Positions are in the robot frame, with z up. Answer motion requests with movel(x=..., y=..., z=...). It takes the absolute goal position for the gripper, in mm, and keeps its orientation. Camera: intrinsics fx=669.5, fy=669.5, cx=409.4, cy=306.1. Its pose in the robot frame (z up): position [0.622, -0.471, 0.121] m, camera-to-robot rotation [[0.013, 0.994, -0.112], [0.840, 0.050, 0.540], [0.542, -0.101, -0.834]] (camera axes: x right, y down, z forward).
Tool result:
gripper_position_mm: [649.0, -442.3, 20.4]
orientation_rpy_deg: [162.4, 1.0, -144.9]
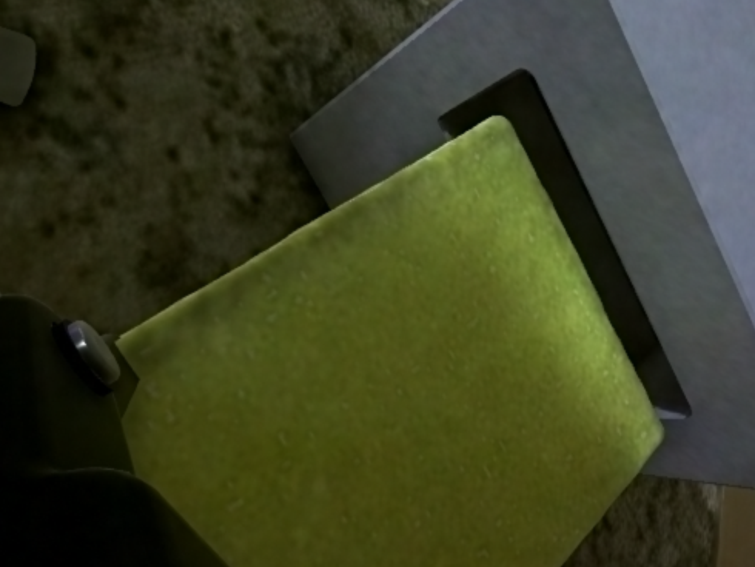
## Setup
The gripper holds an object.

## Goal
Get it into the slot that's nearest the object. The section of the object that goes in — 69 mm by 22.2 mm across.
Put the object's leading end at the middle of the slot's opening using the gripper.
movel(x=644.1, y=-438.7, z=19.7)
